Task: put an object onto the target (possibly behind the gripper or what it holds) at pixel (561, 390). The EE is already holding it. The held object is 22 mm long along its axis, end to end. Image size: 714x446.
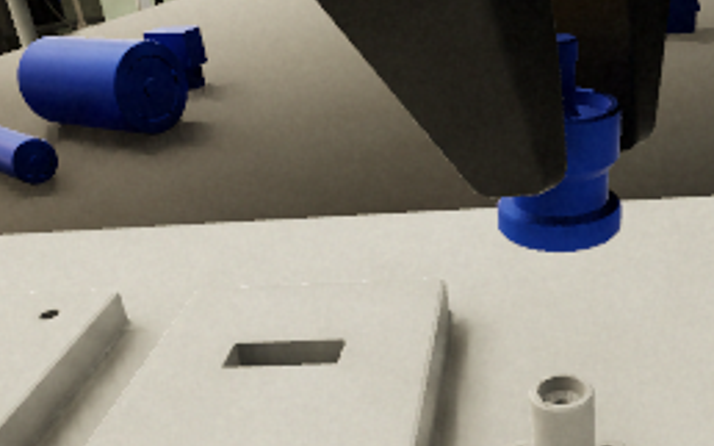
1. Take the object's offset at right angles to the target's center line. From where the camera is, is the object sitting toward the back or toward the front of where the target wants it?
back
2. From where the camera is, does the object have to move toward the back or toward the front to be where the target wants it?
front
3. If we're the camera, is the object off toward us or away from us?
away from us
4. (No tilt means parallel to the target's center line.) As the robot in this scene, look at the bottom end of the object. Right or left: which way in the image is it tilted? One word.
left
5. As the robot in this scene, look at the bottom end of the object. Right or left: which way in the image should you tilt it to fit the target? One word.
right
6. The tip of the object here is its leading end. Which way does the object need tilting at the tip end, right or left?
Right
